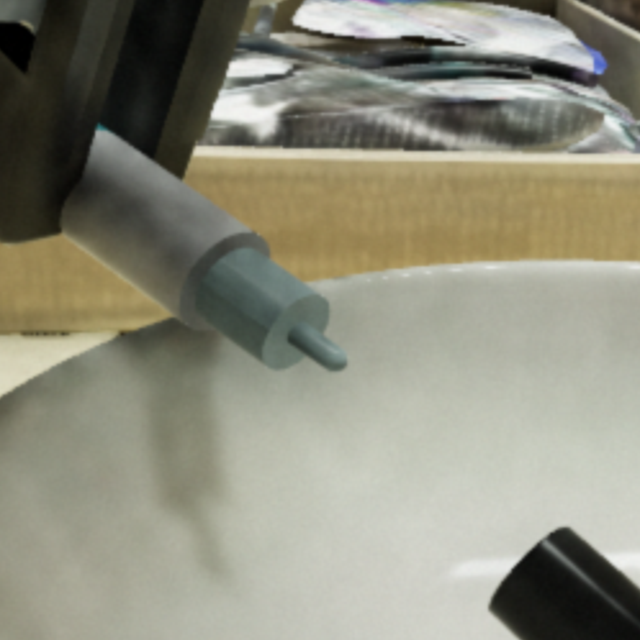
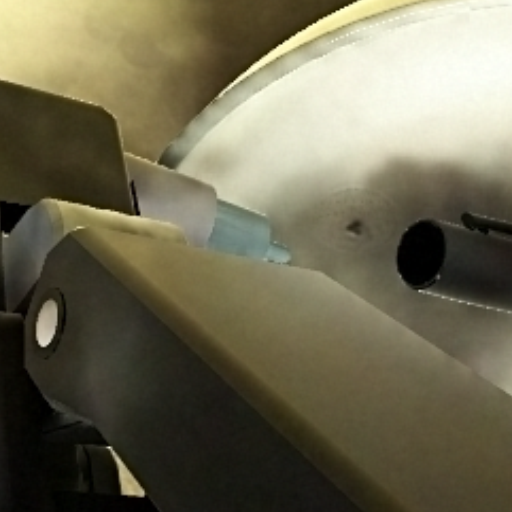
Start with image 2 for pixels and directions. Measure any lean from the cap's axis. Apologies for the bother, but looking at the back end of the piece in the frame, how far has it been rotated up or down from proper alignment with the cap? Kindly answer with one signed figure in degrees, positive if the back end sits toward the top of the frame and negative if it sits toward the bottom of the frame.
+5°
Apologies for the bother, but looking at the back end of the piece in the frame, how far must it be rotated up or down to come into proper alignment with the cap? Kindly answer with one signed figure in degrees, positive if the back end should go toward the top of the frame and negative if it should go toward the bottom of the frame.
-5°
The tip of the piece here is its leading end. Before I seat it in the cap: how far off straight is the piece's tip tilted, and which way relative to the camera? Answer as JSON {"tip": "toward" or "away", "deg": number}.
{"tip": "toward", "deg": 6}
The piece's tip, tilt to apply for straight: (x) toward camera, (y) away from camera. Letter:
y
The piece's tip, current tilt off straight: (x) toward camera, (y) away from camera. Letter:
x
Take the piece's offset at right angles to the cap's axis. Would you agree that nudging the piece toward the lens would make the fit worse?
Yes
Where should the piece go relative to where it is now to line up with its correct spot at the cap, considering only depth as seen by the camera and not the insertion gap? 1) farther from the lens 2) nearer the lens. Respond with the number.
1
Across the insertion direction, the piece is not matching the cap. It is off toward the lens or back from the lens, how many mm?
Toward the lens, 2 mm.
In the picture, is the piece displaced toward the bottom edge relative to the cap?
Yes
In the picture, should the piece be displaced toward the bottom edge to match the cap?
No
